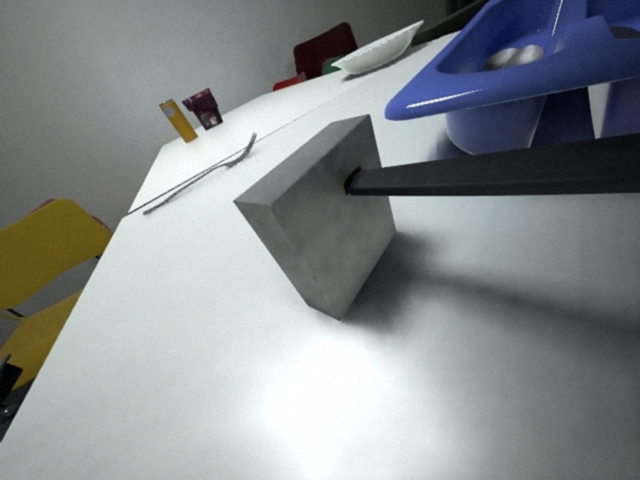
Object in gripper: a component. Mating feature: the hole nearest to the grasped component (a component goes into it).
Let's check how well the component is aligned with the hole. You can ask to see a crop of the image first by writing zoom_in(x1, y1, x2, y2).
zoom_in(310, 110, 480, 280)
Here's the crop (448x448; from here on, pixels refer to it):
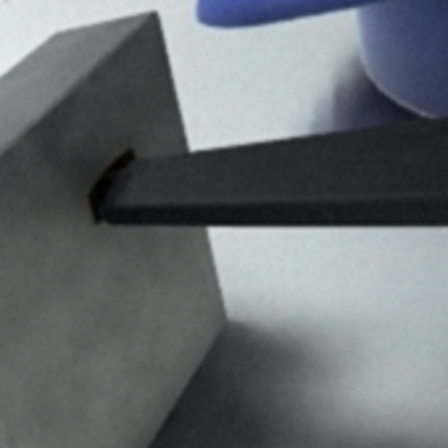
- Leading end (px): x=113, y=191
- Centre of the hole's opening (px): x=114, y=184
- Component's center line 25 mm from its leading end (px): x=320, y=175
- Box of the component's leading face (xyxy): [92, 161, 134, 224]
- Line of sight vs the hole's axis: 56 degrees
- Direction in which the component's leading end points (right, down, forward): [-0.71, -0.11, 0.69]
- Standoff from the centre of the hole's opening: 1 mm
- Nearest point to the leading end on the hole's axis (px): x=123, y=184
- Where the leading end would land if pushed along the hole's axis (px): x=104, y=191
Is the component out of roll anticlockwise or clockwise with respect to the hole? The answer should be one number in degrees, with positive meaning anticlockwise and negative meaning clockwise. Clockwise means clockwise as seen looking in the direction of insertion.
5
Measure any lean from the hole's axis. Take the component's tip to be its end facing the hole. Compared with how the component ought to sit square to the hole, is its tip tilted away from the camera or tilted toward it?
Away from the camera
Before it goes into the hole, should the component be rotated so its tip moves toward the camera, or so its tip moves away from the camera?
It should be rotated so its tip moves toward the camera.
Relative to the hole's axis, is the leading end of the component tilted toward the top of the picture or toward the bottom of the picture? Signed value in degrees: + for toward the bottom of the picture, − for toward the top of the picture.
4
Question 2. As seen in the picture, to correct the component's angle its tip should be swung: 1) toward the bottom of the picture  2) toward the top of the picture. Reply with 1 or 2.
2
